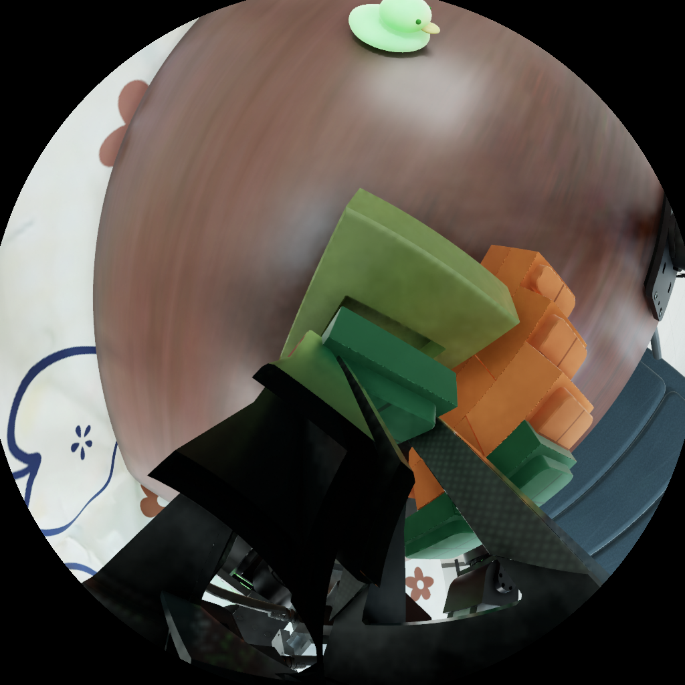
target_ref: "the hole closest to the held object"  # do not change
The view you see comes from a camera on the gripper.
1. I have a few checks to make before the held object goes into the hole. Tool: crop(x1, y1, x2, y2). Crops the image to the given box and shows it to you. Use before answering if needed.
crop(150, 140, 530, 520)
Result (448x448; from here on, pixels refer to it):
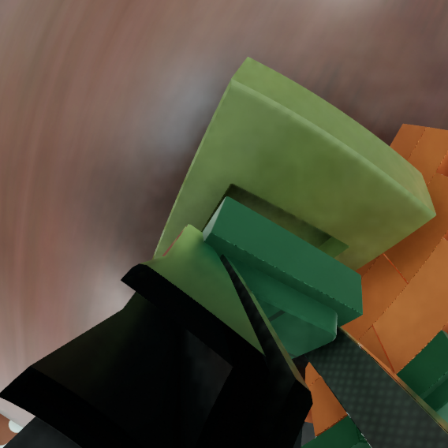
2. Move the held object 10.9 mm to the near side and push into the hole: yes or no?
No. That move goes the wrong way. Tilt the held object's back end 6 deg to the far side, pivoting on its leading end. Move the held object 10.9 mm to the far side. Then guide it straight in.
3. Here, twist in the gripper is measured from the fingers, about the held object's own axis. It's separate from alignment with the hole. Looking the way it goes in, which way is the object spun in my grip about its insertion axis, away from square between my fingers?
Counterclockwise
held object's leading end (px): (258, 278)
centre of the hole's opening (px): (261, 250)
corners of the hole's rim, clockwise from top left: (231, 182), (350, 246), (280, 294), (187, 253)
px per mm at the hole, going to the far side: 2.1
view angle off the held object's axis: 53 deg
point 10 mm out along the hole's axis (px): (254, 280)
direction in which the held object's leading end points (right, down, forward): [0.25, -0.69, 0.68]
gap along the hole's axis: 15.7 mm
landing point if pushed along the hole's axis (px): (269, 225)
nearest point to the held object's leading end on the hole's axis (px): (250, 299)
